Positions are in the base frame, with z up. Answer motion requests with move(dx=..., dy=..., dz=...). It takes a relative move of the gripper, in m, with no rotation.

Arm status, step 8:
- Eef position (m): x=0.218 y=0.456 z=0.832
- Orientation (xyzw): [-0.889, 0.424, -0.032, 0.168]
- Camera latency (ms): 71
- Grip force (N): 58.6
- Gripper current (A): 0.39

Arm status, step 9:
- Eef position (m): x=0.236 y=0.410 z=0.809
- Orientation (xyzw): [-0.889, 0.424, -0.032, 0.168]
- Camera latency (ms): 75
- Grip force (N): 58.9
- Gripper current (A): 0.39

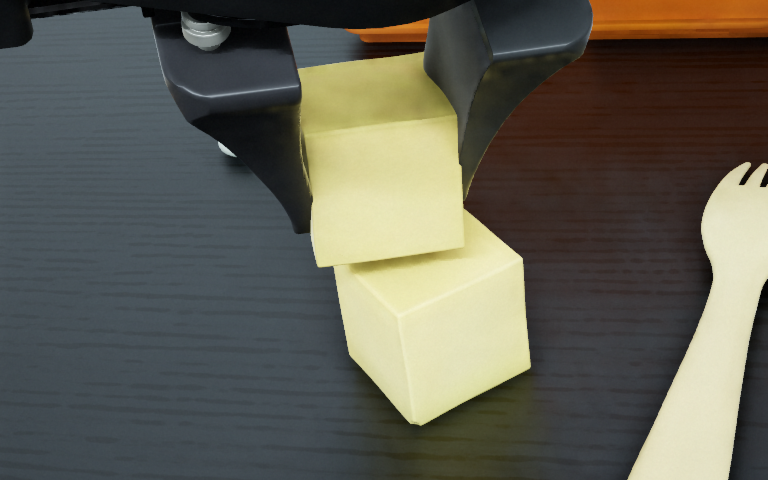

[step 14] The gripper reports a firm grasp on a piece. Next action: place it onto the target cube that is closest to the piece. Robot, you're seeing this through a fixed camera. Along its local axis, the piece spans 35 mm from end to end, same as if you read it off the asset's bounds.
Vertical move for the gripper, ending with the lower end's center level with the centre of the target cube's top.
move(dx=0.000, dy=0.000, dz=-0.007)
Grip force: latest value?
58.9 N
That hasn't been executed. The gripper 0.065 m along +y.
move(dx=0.000, dy=0.065, dz=0.000)
